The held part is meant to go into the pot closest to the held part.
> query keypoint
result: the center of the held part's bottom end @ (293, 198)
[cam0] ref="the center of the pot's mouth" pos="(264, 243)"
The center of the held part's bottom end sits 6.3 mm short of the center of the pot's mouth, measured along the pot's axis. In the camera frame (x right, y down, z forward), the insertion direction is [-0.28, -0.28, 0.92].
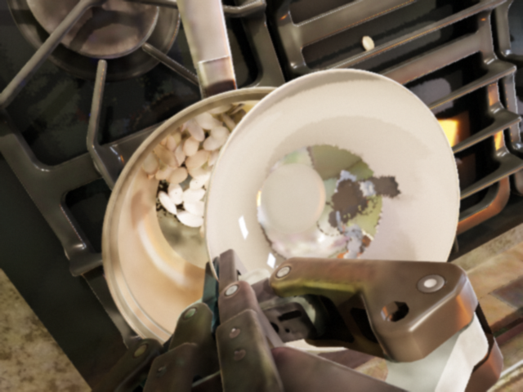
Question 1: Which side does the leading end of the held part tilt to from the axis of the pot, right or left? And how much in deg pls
left, 2 deg

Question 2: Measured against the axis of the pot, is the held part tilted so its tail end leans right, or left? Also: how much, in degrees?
right, 2 deg

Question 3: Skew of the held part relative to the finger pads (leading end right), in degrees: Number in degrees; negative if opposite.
-15

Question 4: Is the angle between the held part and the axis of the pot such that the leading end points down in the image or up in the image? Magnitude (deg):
down, 9 deg

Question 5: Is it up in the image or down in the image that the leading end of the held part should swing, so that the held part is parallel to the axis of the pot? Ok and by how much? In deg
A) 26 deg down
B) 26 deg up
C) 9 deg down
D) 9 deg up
D

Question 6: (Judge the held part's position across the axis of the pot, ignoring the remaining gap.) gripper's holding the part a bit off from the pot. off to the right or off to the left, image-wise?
to the right

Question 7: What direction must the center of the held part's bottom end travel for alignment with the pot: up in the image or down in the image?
down

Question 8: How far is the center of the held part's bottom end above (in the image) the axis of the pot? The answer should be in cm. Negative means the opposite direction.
2.87

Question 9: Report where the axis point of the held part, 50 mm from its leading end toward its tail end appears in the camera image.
(336, 213)

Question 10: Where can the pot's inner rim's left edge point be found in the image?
(106, 262)

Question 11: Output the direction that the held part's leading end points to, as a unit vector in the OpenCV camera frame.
[-0.31, -0.13, 0.94]

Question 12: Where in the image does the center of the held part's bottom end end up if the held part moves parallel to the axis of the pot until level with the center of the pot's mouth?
(289, 195)
